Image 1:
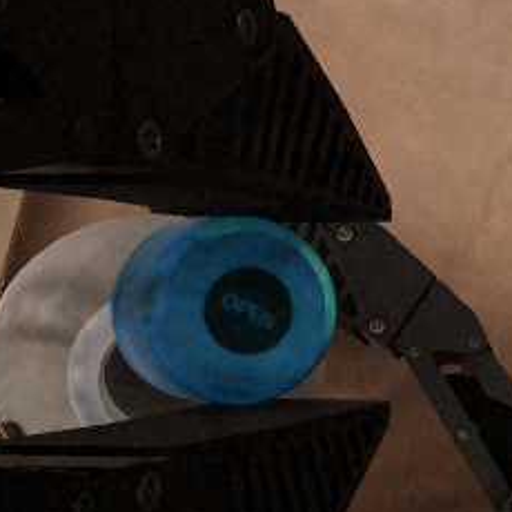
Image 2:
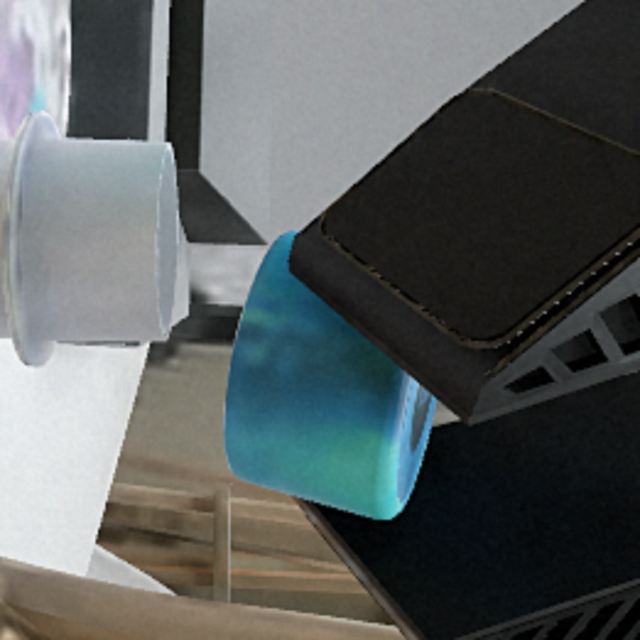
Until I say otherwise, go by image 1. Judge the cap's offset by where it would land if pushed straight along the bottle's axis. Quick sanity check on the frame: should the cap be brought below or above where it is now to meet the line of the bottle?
Below
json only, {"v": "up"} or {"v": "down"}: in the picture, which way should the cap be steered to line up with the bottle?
{"v": "down"}
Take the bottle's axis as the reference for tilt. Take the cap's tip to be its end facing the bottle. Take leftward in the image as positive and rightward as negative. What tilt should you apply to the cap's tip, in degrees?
-16.1°
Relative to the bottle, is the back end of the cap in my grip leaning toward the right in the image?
Yes
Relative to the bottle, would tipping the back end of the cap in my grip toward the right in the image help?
No
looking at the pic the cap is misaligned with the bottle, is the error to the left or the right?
to the right
